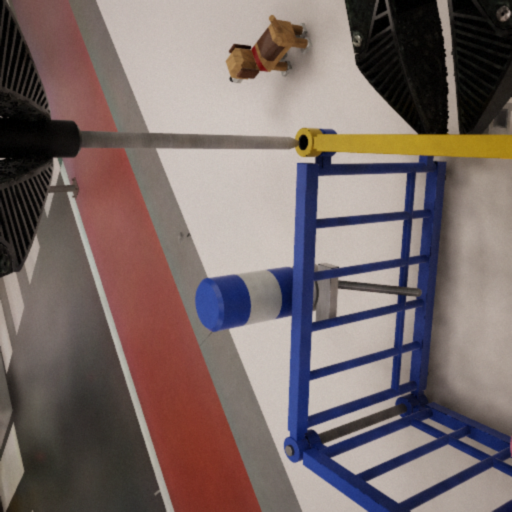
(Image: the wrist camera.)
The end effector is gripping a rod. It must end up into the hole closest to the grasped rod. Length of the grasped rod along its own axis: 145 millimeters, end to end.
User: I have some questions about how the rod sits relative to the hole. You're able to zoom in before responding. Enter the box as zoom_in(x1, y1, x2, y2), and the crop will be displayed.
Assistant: zoom_in(240, 100, 340, 200)
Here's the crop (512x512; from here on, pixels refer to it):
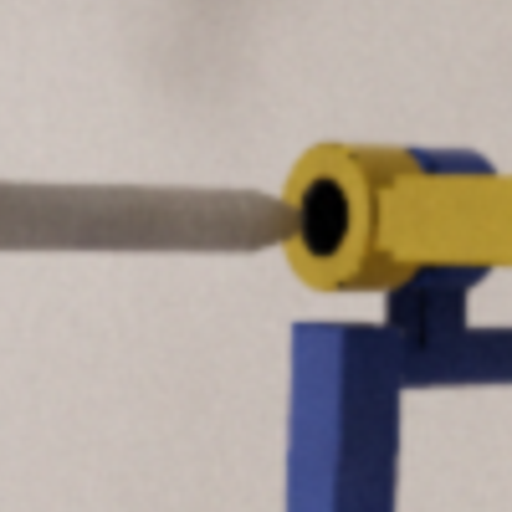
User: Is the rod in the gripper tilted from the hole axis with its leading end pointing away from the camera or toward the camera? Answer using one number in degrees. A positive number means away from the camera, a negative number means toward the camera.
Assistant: 6
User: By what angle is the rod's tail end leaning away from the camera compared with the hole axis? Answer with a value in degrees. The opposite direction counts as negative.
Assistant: -6
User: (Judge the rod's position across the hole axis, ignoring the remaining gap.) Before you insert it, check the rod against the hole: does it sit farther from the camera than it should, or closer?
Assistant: Closer
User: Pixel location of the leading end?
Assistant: (287, 221)
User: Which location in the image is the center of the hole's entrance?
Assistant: (323, 217)
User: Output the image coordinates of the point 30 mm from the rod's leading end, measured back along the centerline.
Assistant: (42, 217)
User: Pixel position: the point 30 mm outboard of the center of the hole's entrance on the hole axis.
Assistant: (64, 214)
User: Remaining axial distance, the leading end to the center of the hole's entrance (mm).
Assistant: 6.1 mm
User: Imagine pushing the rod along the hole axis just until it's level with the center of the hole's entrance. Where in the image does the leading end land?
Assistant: (338, 222)
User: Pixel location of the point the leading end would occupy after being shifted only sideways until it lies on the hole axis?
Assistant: (272, 216)
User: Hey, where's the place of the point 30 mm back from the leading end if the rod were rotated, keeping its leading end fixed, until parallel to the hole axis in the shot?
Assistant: (21, 219)
